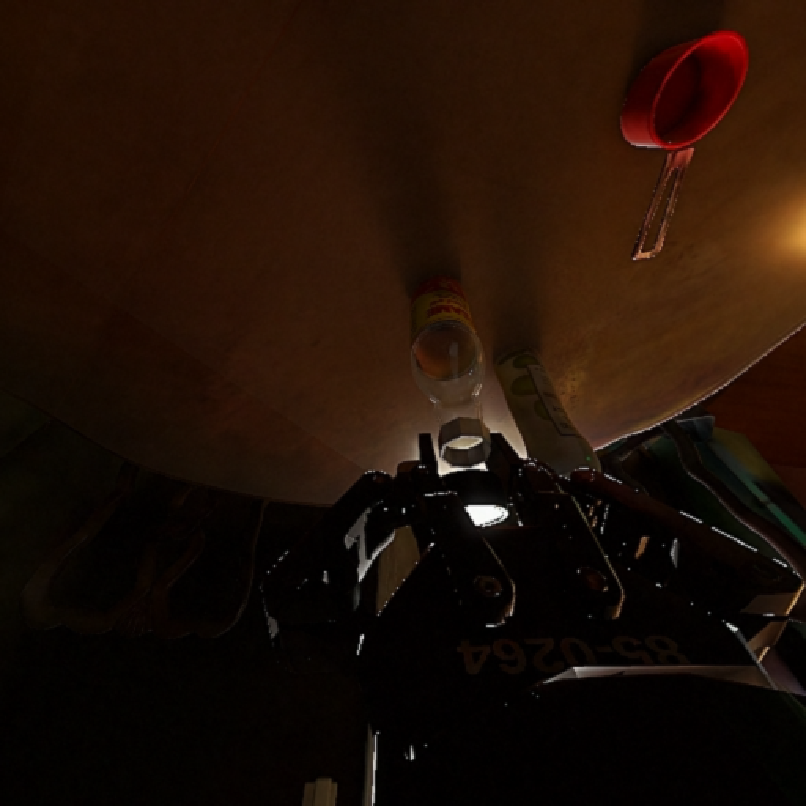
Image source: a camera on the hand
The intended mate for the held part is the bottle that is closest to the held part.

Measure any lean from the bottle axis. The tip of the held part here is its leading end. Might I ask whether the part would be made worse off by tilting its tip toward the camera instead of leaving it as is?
Yes
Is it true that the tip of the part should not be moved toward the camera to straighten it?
Yes
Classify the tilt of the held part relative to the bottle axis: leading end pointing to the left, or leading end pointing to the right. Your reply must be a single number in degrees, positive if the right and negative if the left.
-0.4
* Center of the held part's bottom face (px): x=465, y=483
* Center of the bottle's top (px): x=466, y=453
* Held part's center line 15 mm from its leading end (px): x=470, y=513
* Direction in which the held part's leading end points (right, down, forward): [-0.03, -0.78, 0.63]
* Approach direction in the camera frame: [0.01, -0.68, 0.74]
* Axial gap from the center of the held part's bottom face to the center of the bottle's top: 18 mm
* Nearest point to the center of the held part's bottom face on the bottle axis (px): x=472, y=482
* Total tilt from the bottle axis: 9.0°
